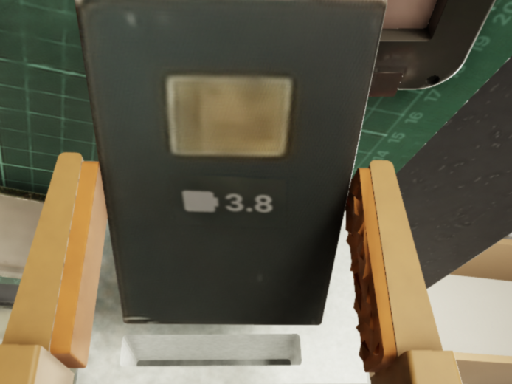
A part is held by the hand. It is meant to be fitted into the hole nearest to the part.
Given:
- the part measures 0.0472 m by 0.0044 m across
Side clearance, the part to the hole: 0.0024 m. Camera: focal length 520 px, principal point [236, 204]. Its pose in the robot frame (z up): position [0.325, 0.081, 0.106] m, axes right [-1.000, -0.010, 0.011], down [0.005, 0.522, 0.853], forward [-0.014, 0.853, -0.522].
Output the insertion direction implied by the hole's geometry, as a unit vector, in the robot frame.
[0.00, 1.00, 0.00]
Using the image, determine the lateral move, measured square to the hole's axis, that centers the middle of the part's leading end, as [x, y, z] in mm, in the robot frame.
[3.8, 0.0, -0.8]
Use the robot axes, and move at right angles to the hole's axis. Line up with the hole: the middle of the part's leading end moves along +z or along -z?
-z
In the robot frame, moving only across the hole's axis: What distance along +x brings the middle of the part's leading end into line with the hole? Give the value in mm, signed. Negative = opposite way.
3.8
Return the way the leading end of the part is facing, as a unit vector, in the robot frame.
[0.03, 0.94, 0.34]
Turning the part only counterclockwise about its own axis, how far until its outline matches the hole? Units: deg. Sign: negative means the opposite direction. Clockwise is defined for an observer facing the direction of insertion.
0
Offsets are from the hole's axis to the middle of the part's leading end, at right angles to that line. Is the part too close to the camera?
Yes.
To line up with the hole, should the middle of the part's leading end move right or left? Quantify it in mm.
Left, 3.7 mm
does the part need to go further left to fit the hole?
yes
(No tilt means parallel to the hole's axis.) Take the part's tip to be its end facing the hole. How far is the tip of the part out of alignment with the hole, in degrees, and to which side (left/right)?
3 degrees, left
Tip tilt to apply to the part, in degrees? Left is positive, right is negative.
-3°
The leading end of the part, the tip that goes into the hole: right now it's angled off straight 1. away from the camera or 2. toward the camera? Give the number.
2
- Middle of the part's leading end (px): [222, 319]
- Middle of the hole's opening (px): [211, 349]
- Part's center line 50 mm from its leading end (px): [227, 140]
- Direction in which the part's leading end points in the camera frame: [-0.03, 0.78, 0.62]
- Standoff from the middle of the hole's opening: 28.8 mm
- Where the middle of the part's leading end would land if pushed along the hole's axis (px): [224, 352]
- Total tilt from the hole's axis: 20 degrees
